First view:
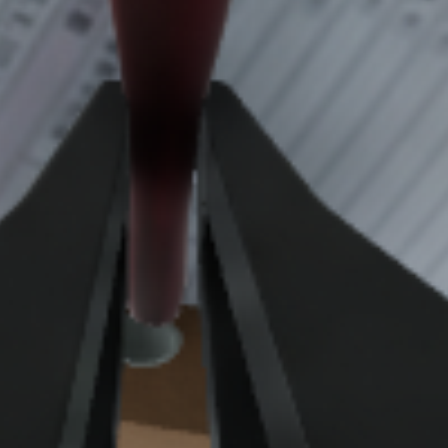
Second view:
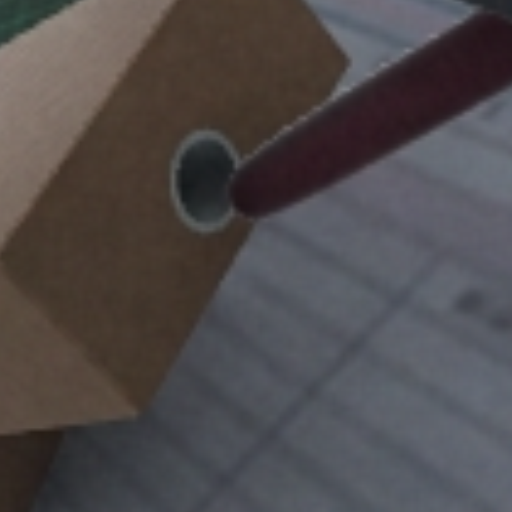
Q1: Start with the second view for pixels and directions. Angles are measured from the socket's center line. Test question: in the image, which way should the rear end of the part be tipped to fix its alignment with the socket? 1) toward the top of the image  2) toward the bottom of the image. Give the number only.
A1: 2

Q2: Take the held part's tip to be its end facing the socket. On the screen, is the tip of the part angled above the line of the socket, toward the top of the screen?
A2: No

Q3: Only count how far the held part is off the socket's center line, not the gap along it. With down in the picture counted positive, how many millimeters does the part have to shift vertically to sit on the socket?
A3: -2.9 mm

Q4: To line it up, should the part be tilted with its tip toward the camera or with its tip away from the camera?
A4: Tilt it 8° with its tip toward the camera.

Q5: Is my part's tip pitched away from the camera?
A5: Yes.
